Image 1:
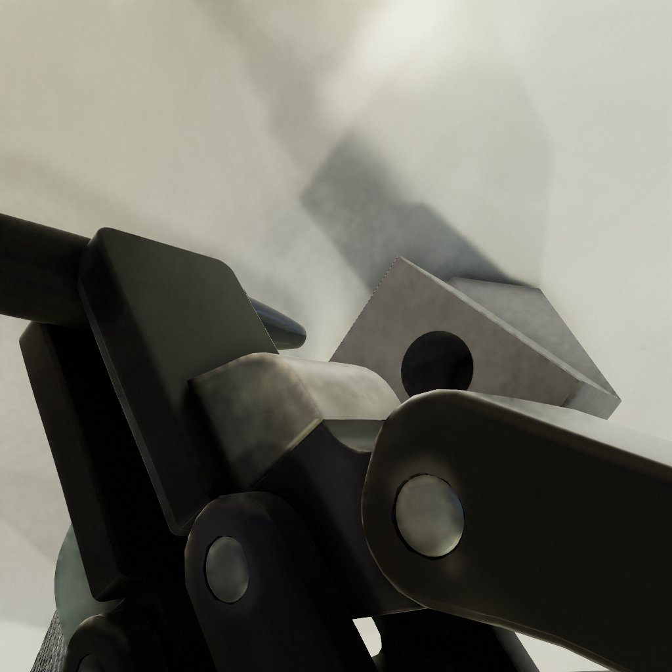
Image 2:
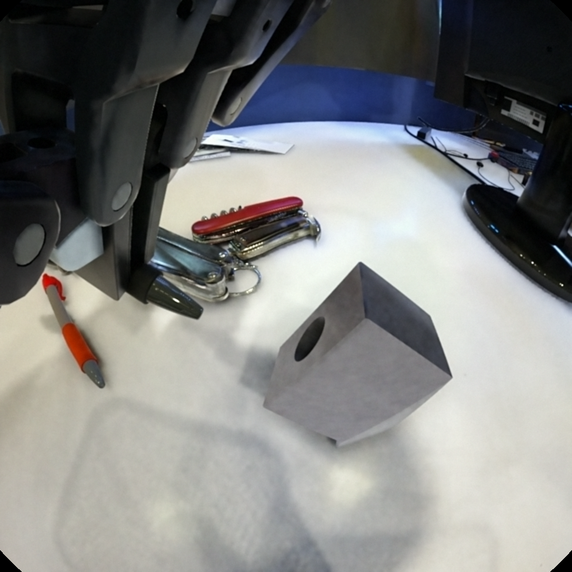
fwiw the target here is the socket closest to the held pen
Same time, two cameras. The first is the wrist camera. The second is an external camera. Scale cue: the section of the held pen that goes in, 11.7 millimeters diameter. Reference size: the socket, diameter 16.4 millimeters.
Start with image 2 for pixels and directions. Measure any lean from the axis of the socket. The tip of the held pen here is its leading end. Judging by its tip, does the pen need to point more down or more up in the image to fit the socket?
down

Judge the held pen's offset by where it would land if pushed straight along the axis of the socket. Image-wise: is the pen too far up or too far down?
Too far down

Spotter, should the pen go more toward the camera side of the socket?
Yes

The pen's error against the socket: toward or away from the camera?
Away

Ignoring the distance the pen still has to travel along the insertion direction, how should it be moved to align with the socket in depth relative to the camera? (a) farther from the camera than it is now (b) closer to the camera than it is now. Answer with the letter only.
b
